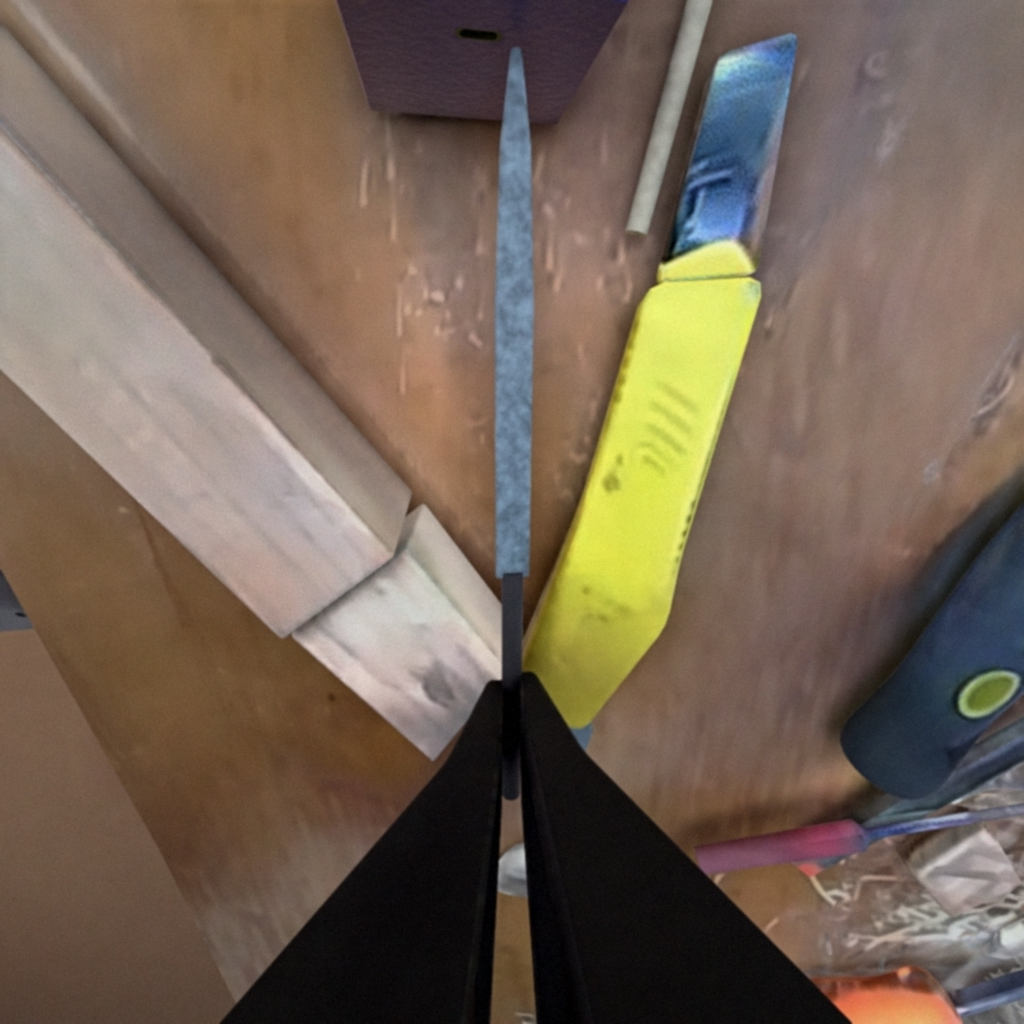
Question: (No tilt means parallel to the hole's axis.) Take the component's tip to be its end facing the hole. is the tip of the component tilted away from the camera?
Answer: yes

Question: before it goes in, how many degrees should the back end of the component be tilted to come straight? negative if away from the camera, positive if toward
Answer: -3°

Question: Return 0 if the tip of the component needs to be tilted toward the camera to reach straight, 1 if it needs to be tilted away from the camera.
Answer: 0

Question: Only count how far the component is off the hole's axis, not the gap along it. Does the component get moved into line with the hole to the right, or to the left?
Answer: left
